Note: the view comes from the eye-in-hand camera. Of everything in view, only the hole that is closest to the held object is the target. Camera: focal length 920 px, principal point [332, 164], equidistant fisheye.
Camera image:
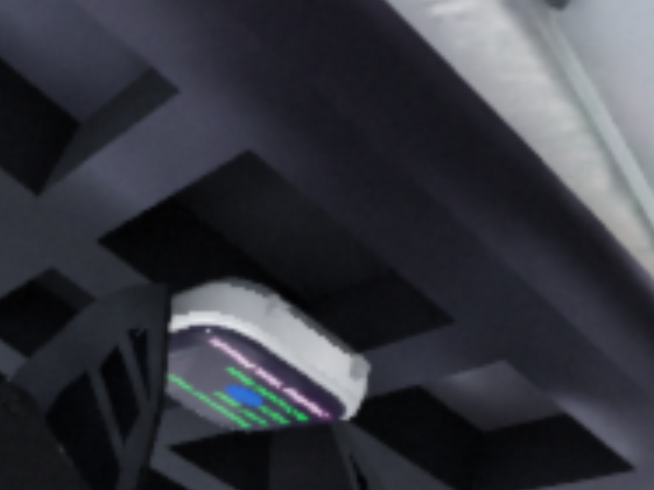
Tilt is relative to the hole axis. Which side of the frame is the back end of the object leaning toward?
Left

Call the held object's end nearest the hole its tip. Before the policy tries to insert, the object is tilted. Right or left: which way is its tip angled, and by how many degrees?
Right, 2 degrees

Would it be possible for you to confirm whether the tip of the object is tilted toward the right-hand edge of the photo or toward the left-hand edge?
It is tilted toward the right-hand edge.

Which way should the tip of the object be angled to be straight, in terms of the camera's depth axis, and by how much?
Away from the camera, 5°

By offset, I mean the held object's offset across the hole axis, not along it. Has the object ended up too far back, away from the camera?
No
